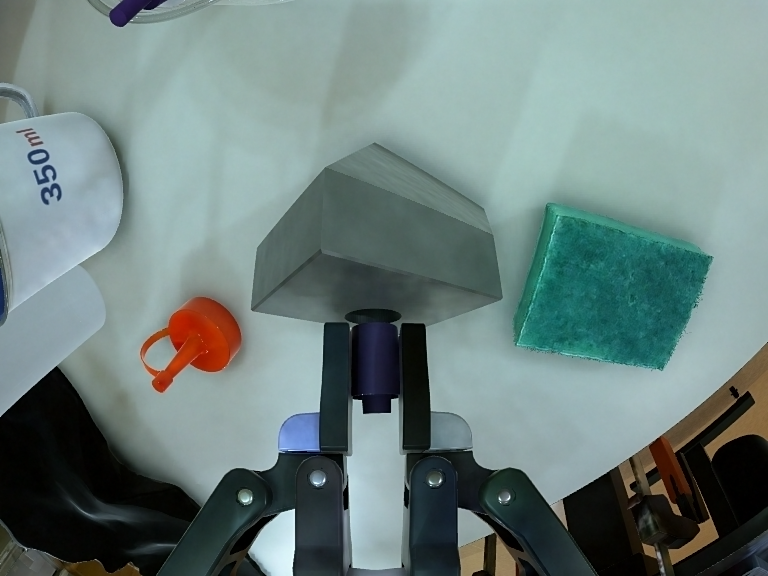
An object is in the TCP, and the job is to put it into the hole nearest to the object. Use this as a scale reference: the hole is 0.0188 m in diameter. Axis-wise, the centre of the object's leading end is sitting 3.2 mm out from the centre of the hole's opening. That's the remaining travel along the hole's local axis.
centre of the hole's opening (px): [373, 317]
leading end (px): [374, 328]
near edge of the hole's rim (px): [372, 308]
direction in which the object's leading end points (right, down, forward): [-0.04, -0.93, 0.37]
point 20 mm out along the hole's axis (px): [374, 377]
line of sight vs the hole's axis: 74°
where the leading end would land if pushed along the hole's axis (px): [374, 319]
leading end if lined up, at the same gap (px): [373, 326]
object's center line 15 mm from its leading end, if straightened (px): [375, 373]
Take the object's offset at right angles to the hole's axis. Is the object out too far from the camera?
Yes
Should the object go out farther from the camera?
No
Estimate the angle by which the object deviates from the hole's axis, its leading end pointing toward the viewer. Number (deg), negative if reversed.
-1
